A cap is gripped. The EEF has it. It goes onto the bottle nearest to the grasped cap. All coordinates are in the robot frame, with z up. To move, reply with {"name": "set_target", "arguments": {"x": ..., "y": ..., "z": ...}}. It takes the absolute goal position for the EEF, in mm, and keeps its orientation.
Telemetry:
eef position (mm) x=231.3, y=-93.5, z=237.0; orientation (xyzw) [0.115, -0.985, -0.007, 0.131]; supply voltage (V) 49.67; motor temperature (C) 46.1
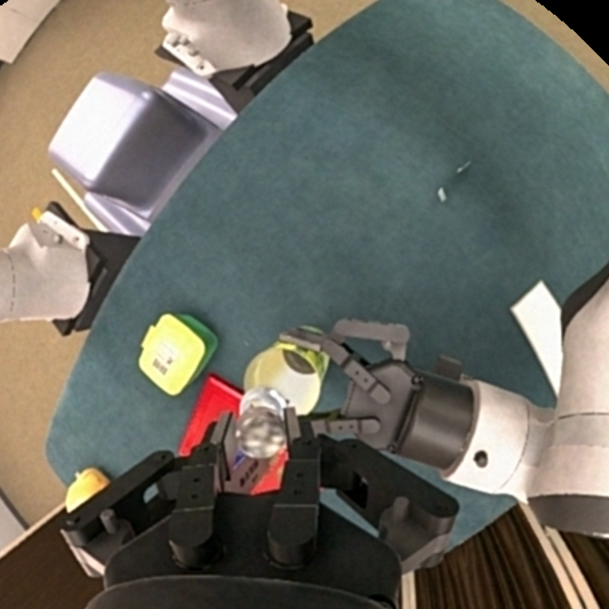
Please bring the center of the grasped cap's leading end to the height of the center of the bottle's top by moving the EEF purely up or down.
{"name": "set_target", "arguments": {"x": 231.3, "y": -93.5, "z": 224.4}}
